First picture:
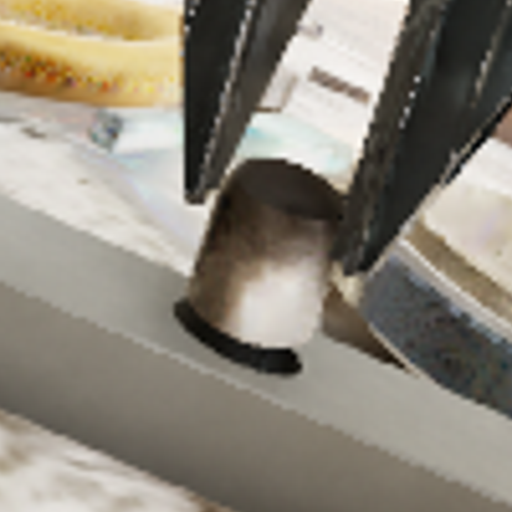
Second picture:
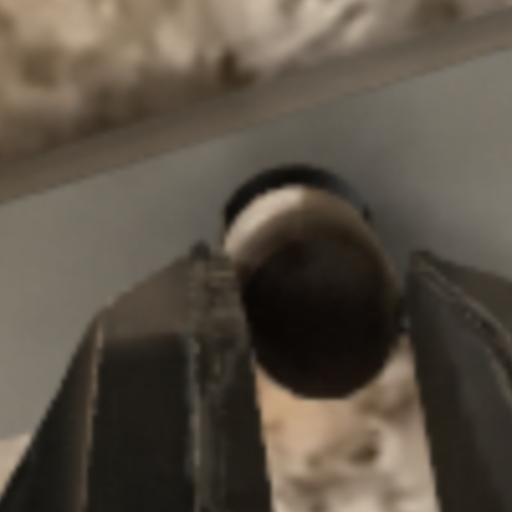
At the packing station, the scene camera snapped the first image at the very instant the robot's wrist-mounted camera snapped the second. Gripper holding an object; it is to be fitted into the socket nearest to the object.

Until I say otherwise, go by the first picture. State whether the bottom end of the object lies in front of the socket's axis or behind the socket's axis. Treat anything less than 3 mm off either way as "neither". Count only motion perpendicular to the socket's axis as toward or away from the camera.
neither

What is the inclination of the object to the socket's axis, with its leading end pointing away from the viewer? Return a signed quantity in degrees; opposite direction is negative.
10
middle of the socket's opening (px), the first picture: [237, 335]
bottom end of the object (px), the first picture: [249, 307]
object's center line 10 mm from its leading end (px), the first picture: [274, 235]
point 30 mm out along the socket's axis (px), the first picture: [340, 114]
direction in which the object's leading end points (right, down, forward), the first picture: [-0.29, 0.93, 0.24]
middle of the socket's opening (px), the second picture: [298, 244]
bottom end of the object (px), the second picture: [300, 266]
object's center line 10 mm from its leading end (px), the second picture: [309, 295]
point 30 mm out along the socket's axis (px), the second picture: [304, 401]
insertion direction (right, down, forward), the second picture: [0.08, -0.31, 0.95]
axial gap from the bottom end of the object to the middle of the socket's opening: 3.6 mm
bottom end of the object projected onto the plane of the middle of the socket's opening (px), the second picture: [300, 251]
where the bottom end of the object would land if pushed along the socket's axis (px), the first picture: [237, 333]
